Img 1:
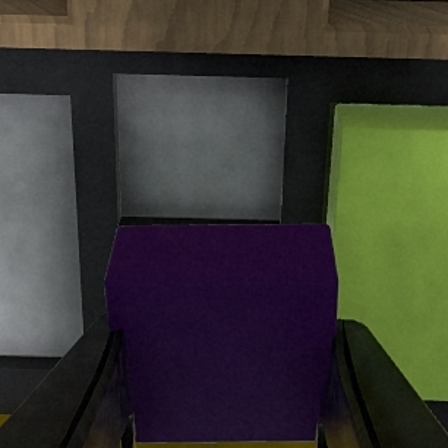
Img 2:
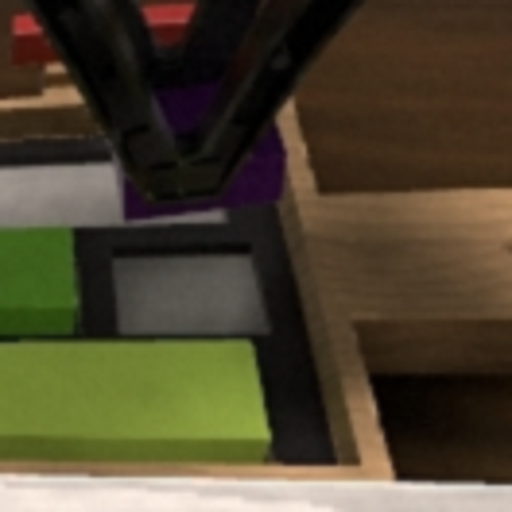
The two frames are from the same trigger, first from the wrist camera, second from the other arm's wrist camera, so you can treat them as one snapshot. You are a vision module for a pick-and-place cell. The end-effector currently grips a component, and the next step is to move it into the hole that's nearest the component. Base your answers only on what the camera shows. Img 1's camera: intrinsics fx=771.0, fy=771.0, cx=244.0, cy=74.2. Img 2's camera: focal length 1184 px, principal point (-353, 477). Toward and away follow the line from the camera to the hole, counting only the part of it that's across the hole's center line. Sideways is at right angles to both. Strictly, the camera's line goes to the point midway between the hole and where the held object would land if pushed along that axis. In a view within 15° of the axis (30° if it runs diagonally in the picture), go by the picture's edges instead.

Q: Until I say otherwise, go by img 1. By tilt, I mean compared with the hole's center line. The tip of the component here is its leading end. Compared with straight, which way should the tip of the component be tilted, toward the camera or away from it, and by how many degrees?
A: Away from the camera, 6.0°
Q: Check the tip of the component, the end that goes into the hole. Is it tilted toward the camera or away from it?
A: Toward the camera
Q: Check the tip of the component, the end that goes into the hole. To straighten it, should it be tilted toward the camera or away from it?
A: Away from it
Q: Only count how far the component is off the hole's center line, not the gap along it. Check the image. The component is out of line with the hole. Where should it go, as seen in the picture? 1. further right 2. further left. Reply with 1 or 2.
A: 2
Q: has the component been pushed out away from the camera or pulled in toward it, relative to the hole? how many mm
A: pushed out away from the camera, 4.4 mm
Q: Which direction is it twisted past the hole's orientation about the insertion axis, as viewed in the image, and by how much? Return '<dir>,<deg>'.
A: counterclockwise,2.2
